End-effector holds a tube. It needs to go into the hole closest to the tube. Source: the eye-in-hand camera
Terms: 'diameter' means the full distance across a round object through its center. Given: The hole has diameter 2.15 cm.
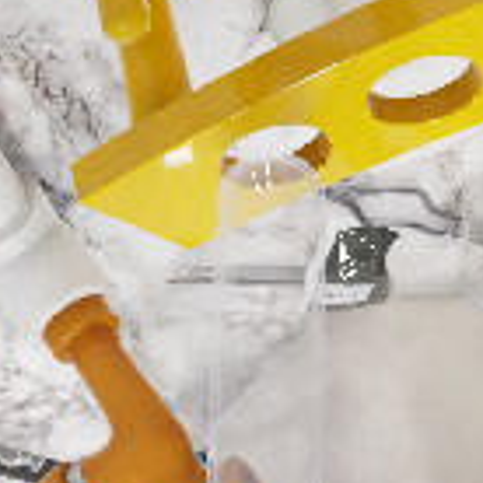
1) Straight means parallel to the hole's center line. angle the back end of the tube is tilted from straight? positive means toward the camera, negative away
-5°

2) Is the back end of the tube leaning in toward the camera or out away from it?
away

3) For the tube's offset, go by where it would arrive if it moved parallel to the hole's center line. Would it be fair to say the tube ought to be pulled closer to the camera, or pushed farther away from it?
pushed

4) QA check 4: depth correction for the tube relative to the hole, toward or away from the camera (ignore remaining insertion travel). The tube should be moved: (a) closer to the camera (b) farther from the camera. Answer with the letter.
b
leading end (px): (272, 155)
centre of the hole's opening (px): (276, 158)
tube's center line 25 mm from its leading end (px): (269, 282)
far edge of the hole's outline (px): (283, 183)
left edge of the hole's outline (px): (220, 172)
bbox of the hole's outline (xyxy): [219, 126, 330, 186]
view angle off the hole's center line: 59°
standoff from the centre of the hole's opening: 5 mm
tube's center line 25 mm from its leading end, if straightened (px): (303, 274)
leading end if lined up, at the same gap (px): (281, 177)
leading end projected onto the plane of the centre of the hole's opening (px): (267, 135)
